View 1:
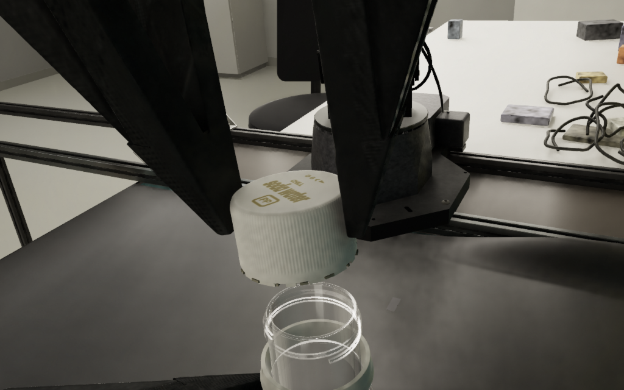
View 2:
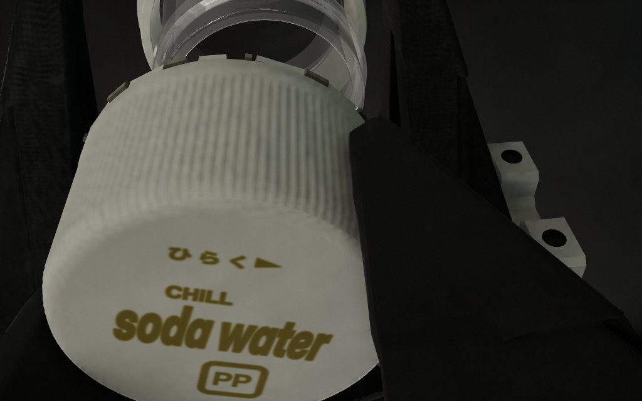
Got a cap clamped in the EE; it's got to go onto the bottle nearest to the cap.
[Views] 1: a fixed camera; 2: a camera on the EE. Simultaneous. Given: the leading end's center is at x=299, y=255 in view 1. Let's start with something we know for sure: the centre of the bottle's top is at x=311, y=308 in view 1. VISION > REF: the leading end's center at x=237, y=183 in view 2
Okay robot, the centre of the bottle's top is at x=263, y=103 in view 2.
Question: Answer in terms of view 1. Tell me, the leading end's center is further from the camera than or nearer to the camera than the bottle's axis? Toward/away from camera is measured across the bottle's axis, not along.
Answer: further
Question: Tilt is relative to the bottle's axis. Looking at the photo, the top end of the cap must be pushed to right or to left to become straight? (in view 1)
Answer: right
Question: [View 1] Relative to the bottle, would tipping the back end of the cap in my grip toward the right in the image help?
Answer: Yes
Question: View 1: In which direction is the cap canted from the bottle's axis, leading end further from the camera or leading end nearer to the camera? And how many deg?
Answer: 4° nearer
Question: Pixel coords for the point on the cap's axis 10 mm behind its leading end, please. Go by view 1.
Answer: x=293, y=220
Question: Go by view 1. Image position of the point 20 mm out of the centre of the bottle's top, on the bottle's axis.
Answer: x=305, y=243
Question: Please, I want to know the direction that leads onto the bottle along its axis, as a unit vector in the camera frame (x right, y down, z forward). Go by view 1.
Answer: [0.07, 0.89, 0.44]
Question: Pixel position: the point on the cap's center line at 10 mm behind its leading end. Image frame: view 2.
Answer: x=231, y=255
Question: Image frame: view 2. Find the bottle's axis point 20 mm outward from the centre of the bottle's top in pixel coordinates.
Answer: x=277, y=221
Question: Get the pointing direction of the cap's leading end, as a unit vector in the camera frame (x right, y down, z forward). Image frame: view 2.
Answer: [-0.04, -0.67, 0.74]
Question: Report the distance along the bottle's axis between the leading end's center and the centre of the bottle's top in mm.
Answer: 14.7 mm
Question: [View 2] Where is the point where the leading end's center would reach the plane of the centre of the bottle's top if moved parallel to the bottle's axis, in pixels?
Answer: x=232, y=101
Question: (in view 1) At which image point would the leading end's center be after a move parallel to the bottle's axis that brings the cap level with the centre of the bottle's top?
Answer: x=303, y=301
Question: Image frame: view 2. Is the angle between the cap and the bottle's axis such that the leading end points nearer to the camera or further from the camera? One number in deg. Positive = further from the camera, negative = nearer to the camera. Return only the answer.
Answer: 1
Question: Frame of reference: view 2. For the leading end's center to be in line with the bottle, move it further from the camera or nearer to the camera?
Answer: further
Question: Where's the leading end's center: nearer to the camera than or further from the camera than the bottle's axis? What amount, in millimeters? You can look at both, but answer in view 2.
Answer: 0.7 mm nearer
